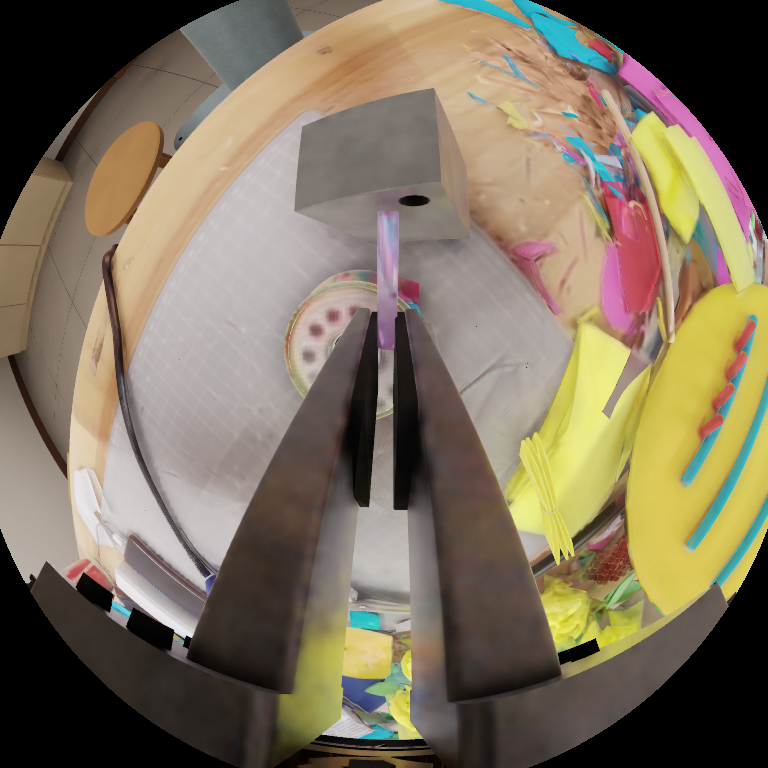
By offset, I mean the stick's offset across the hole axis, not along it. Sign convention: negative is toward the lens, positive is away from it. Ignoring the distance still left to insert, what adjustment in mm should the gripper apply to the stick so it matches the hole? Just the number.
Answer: -2
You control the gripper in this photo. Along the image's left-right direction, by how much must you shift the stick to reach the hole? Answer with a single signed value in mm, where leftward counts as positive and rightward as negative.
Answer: -7 mm
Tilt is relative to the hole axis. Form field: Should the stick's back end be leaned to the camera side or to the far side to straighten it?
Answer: The back end should be leaned 14° to the camera side.
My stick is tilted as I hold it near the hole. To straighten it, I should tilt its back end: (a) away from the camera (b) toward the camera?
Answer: b
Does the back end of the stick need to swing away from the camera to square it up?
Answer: No
